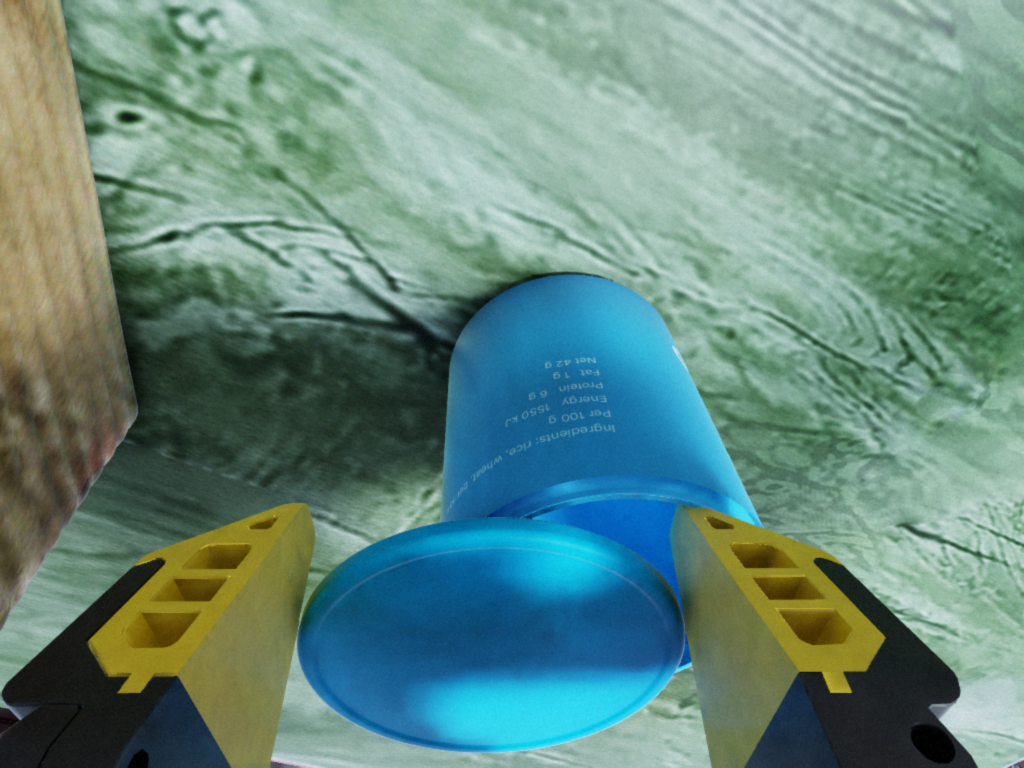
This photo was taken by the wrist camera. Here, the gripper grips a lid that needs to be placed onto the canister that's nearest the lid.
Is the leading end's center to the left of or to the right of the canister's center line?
Left

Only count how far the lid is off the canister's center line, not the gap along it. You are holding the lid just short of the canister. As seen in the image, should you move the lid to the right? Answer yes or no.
Yes

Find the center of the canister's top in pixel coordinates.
[606, 606]

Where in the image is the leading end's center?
[493, 645]

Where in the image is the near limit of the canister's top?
[604, 494]

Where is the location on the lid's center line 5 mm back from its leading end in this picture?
[493, 662]

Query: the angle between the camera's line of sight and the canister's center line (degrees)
56°

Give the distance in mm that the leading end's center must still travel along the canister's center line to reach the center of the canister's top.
9.9 mm

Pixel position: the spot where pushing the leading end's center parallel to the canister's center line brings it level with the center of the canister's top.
[492, 612]

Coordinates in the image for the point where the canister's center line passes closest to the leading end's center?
[612, 638]
